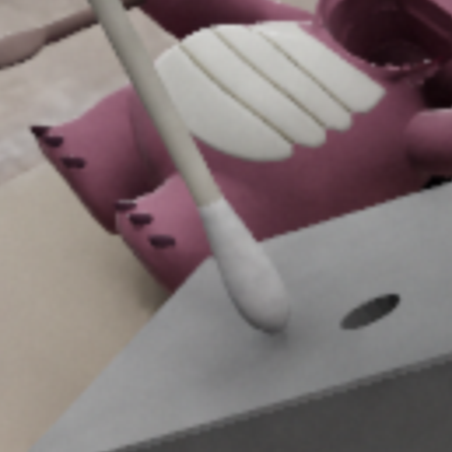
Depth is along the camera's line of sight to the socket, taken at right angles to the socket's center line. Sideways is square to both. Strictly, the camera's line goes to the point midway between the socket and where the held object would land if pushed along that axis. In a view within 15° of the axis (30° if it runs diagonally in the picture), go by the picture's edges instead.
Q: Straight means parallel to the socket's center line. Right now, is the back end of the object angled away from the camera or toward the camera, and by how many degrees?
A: Away from the camera, 5.9 degrees
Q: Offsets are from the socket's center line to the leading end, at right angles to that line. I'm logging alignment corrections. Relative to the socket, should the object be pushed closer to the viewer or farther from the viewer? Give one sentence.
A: It should be pushed closer to the viewer.
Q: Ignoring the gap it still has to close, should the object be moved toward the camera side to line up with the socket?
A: Yes
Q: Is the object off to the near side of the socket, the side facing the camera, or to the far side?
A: far
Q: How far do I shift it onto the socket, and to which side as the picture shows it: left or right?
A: 8.4 mm to the right
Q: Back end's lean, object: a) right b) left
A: a
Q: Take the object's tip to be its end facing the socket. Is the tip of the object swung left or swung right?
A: It's swung left.
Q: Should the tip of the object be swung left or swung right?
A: It should be swung right.
